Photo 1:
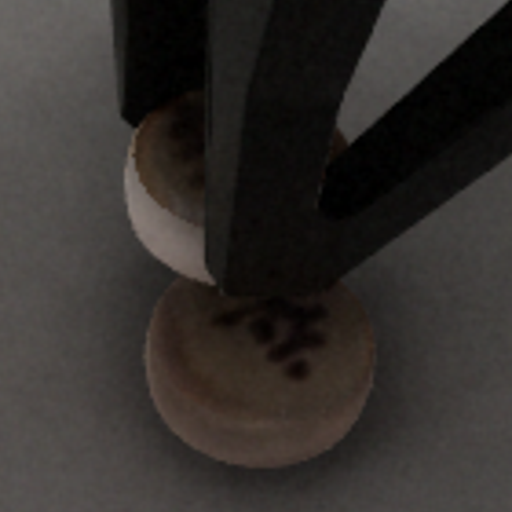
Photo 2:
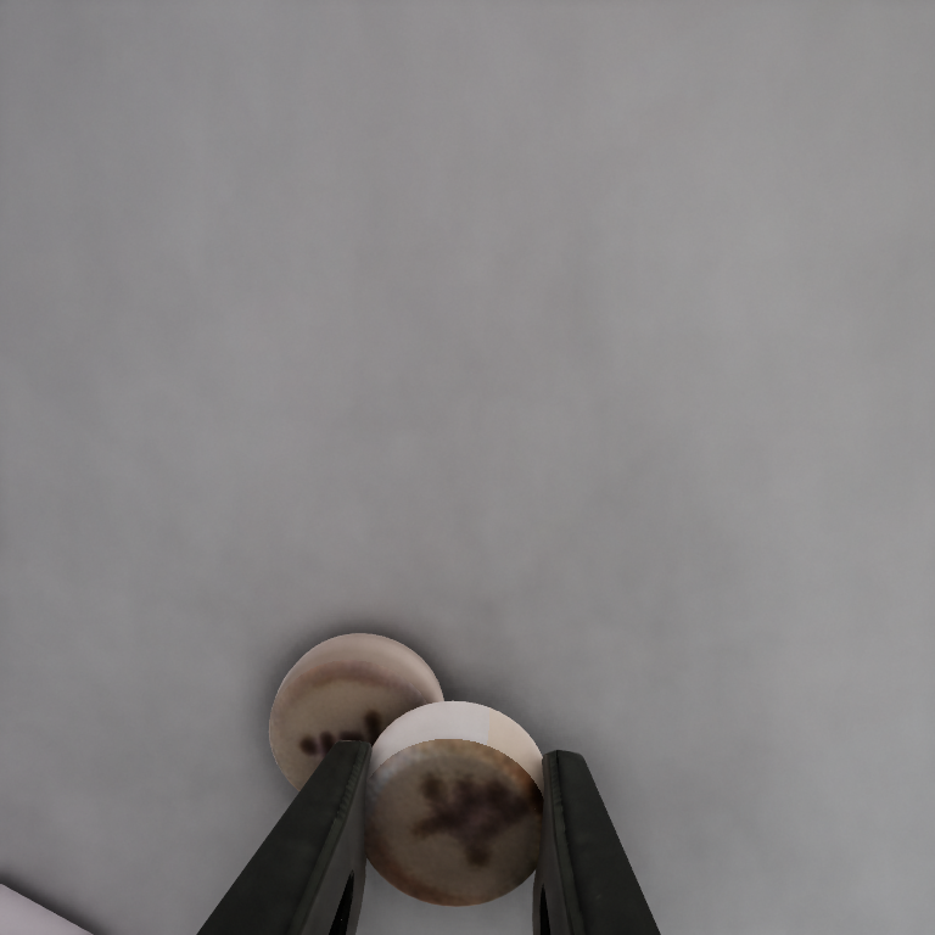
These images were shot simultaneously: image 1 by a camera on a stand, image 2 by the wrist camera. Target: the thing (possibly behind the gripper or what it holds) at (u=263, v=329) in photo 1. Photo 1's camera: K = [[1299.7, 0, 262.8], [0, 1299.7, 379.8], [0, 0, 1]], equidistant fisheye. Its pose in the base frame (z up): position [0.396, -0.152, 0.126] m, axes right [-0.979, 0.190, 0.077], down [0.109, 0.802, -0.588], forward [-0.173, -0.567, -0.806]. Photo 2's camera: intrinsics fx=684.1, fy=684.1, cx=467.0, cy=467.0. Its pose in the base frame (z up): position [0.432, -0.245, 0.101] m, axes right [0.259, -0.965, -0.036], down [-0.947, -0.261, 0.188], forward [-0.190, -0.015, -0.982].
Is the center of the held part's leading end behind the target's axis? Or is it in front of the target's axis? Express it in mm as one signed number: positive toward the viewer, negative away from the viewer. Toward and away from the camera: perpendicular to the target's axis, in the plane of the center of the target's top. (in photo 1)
-15

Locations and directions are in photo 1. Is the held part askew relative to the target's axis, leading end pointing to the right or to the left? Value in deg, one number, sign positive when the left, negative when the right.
+1.0

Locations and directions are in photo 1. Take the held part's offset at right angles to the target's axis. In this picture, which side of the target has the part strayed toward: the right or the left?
It has strayed toward the left.

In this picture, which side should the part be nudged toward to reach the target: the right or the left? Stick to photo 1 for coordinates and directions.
It should be nudged toward the right.

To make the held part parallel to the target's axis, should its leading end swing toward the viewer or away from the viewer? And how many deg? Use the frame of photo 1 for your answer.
0.0°
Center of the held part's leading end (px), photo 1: [236, 211]
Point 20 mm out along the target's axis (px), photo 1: [278, 208]
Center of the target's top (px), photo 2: [352, 740]
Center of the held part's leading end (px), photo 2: [456, 778]
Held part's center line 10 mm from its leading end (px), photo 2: [452, 828]
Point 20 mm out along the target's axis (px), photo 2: [319, 838]
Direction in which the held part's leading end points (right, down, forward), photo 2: [0.04, -0.20, 0.98]
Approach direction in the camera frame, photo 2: [0.04, -0.19, 0.98]
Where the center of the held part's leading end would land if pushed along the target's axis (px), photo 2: [457, 765]
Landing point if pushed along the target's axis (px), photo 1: [235, 227]
